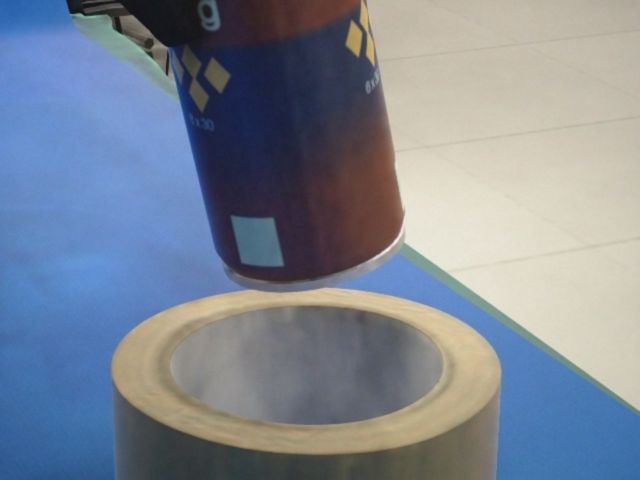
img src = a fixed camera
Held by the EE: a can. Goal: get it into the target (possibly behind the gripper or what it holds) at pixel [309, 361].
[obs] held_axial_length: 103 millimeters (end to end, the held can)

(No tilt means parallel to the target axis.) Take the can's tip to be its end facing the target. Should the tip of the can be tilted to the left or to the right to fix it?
The tip should be tilted to the left.
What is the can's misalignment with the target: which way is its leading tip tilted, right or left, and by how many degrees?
Right, 12 degrees
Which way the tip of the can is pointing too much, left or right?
It points too much to the right.
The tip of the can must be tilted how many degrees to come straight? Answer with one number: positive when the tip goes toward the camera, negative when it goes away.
+4°
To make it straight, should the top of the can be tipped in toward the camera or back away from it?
It should be tipped 4 degrees back away from the camera.
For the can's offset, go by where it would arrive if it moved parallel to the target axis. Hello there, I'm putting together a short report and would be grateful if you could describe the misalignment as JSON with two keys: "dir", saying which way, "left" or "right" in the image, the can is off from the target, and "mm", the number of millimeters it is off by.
{"dir": "right", "mm": 0.7}
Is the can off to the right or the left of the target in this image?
The right
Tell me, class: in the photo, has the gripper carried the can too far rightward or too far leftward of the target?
It has carried it too far rightward.
